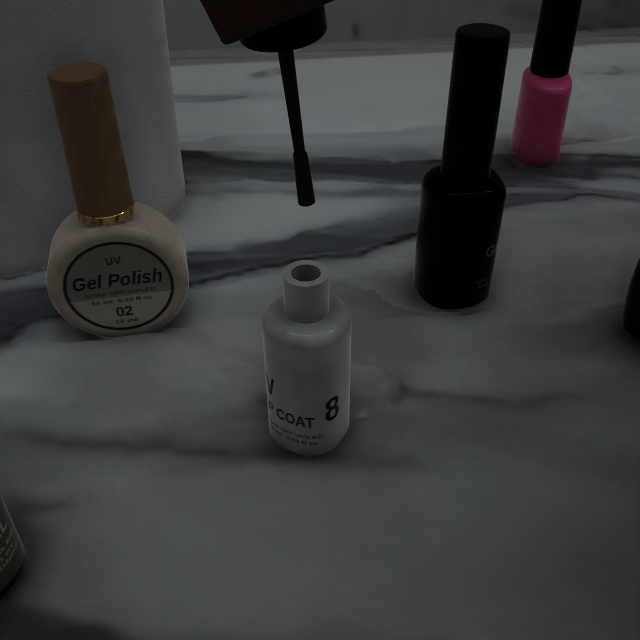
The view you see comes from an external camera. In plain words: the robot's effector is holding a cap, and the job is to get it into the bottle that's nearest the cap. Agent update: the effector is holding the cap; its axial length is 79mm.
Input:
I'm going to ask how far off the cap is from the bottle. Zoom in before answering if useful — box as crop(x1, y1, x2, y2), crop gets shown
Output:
crop(180, 30, 500, 350)
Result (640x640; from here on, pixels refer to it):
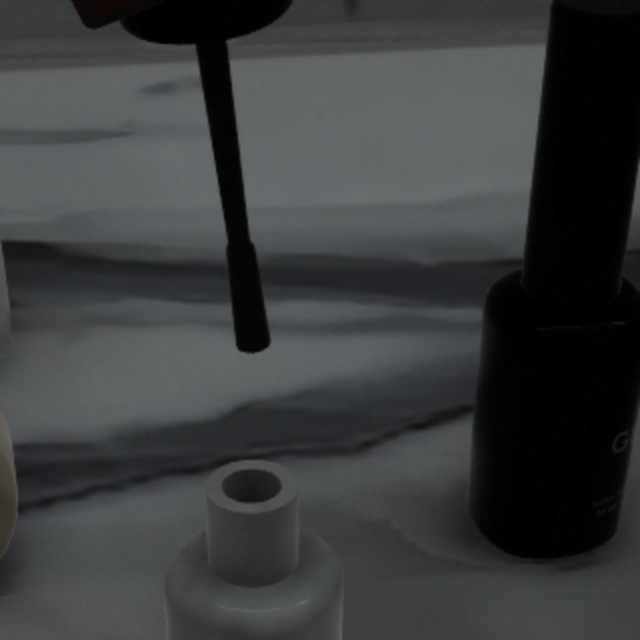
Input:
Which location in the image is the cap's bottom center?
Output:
(253, 343)
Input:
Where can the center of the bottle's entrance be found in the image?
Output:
(251, 485)
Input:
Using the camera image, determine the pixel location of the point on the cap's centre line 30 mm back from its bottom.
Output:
(217, 86)
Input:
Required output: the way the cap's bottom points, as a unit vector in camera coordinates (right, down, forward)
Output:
[0.11, 0.74, 0.67]
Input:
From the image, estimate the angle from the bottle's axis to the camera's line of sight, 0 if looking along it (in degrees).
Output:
55°
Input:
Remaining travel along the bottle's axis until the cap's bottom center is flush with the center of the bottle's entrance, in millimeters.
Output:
18 mm
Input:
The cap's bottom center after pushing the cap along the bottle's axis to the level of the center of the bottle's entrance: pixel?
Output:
(256, 476)
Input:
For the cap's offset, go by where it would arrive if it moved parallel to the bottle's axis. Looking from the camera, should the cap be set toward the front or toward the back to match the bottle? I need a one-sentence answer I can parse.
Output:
It should be set toward the front.
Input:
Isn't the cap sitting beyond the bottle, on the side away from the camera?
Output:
Yes
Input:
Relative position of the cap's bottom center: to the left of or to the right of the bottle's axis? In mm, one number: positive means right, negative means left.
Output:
+1
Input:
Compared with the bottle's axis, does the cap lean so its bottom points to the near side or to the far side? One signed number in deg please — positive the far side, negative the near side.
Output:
+4
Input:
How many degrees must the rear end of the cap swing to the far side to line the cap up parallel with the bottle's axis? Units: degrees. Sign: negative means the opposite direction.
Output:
+4
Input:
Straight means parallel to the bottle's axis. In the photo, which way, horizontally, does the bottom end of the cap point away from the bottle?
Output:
Right
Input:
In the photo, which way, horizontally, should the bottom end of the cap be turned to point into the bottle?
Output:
Left
